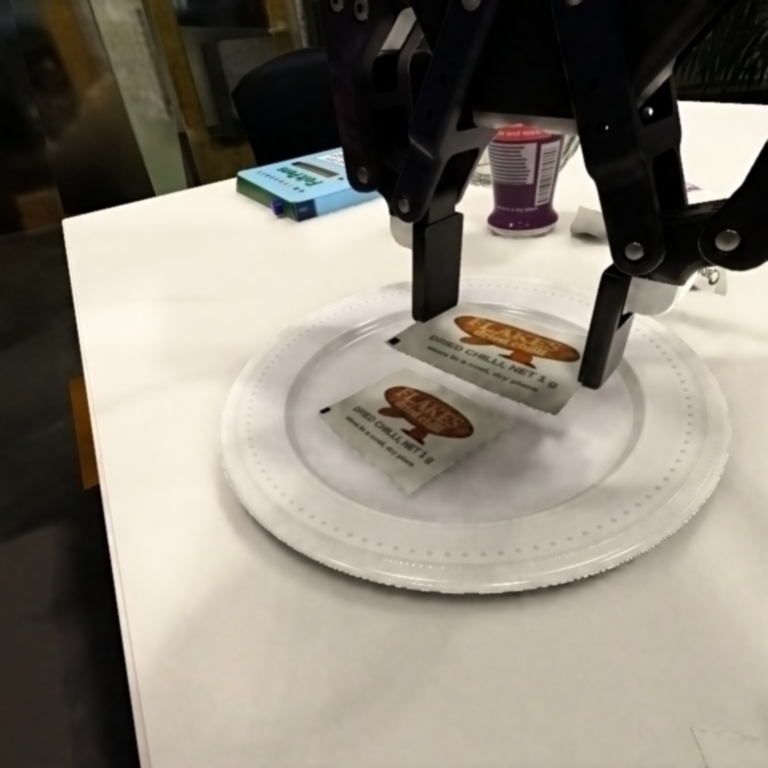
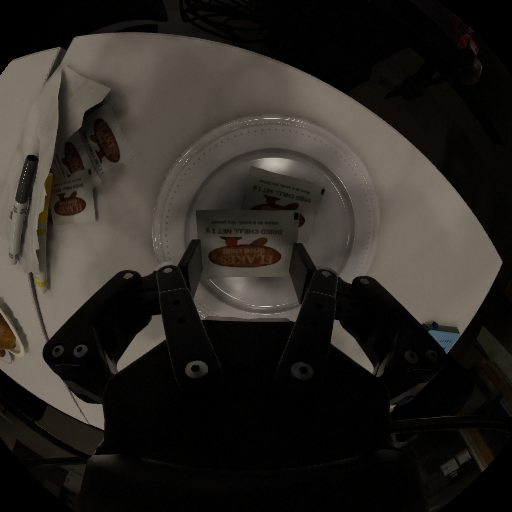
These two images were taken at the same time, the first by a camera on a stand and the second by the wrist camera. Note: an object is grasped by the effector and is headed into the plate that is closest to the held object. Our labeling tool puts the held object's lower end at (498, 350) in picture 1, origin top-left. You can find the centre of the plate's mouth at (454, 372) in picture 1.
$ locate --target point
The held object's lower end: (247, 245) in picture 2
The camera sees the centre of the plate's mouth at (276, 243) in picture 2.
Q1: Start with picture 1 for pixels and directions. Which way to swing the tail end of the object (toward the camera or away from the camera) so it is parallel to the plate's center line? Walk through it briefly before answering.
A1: If it were straight, the object would be seen about 57° from end-on
It's seen about 59° from end-on
Its tail end leans 59 - 57 = 2° away from the camera, so its leading end points toward the camera
Final answer: toward
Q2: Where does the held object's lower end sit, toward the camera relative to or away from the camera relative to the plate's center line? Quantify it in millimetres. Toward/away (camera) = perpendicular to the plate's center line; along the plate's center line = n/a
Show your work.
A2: Picture 1: leading end at (498, 350), plate at (454, 372)
Picture 2: leading end at (247, 245), plate at (276, 243)
Let g be the gap along the axis, d the offset away from picture 1's camera, and s the offset to the right in picture 1
s ≈ 16.4 mm
In picture 1 it looks 7.0 mm out along the axis: 0.82 g + 0.58 d - 0.03 s = 7.0
In picture 2 it looks -7.9 mm out along the axis: 0.39 g + 0.92 d + 0.03 s = -7.9
Solving: g = 22.3 mm, d = -18.6 mm
Final answer: toward, 18.6 mm
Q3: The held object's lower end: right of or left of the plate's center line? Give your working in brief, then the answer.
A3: Leading end at (498, 350), plate at (454, 372)
Gap along the axis ≈ 22.1 mm
Pushed straight in, it lands at (497, 400)
Its miss has a component of 43.0 px right
Scale that way ≈ 2.62 px/mm
Offset = 43.0 / 2.62 = 16.4 mm
Final answer: right
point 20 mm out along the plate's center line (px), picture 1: (452, 329)
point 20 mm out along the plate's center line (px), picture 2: (281, 253)
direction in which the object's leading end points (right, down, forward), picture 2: [-0.04, -0.46, 0.89]
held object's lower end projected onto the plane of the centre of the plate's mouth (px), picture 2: (245, 234)
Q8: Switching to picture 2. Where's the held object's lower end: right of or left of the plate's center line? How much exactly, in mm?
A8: left, 19.5 mm
